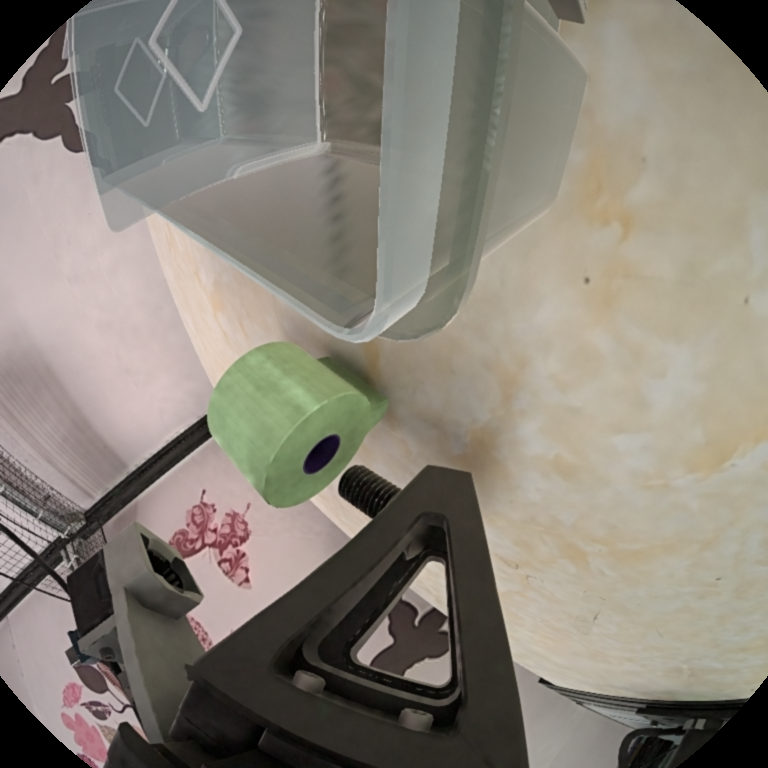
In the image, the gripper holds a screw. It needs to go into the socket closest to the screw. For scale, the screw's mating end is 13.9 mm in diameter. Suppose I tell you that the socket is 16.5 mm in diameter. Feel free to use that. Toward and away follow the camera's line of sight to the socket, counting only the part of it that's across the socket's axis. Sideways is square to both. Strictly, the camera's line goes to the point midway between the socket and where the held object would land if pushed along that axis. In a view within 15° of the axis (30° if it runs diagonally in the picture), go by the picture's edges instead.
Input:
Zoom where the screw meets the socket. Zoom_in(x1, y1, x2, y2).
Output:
zoom_in(270, 390, 460, 580)
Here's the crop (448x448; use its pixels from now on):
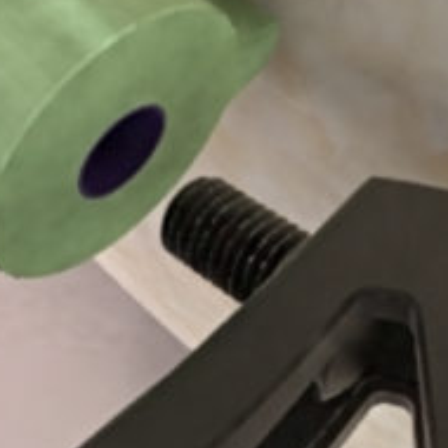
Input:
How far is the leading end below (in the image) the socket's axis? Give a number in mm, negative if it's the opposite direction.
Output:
0.4
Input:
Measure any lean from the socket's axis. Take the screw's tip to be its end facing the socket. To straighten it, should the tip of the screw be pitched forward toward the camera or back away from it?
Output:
The tip should be pitched forward toward the camera.
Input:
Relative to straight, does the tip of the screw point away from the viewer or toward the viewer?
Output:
away
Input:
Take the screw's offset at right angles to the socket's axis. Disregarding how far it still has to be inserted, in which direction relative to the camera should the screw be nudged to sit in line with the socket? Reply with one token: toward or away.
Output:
toward
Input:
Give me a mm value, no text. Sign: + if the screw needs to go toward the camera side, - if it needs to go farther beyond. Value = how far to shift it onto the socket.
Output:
4.8
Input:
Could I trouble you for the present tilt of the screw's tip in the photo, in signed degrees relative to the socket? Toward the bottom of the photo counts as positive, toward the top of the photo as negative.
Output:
+6°
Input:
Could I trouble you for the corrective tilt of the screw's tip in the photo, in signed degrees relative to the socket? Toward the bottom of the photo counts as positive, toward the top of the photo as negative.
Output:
-6°
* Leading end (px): [187, 212]
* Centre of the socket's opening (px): [123, 152]
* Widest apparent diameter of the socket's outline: 108 px
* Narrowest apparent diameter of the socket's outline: 47 px
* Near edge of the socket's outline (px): [105, 136]
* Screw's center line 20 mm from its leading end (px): [290, 281]
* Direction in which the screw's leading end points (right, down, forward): [-0.76, -0.33, 0.57]
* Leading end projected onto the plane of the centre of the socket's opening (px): [131, 163]
